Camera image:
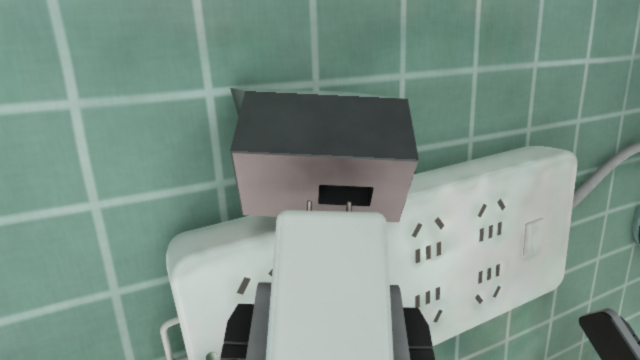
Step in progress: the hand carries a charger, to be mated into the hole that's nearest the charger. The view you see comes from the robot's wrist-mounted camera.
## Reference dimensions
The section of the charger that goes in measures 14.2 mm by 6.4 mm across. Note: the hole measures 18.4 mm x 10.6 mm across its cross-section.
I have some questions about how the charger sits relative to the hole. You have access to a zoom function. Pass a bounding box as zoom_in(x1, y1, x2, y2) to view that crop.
zoom_in(180, 90, 450, 360)
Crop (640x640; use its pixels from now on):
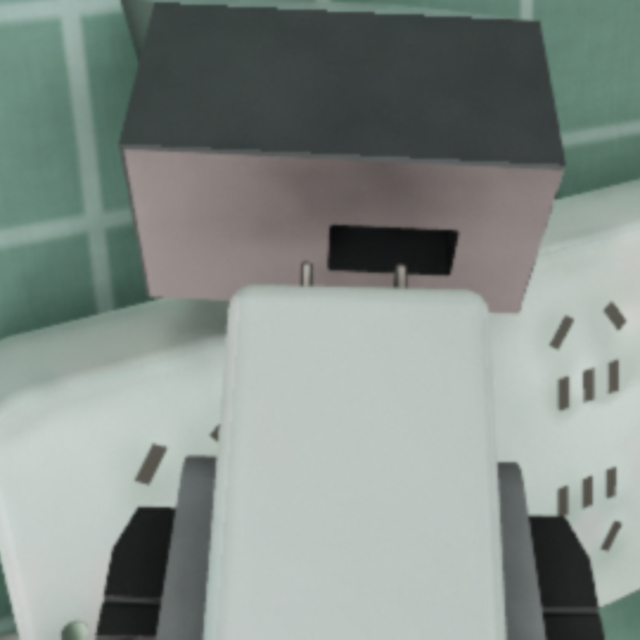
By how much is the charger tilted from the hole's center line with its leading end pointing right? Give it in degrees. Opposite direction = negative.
0
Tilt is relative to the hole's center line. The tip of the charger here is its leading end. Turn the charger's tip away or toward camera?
away
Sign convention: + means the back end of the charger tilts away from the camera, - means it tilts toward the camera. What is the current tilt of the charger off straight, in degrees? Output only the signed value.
+15
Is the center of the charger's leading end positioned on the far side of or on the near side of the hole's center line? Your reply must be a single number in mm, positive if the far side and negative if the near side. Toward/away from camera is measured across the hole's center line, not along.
-4.9
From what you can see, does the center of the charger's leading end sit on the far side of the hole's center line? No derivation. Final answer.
no
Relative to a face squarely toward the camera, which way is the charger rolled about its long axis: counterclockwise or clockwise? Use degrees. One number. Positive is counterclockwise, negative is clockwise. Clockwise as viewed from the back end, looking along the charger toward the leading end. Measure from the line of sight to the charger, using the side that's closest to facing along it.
-1
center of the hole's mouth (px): [391, 251]
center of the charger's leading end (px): [353, 271]
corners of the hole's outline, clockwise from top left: [329, 224], [459, 230], [450, 276], [327, 270]
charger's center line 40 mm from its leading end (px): [348, 583]
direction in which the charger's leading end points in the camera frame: [0.02, -0.90, 0.44]
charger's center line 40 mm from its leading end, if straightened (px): [347, 561]
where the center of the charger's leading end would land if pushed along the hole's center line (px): [354, 229]
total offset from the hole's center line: 7.3 mm
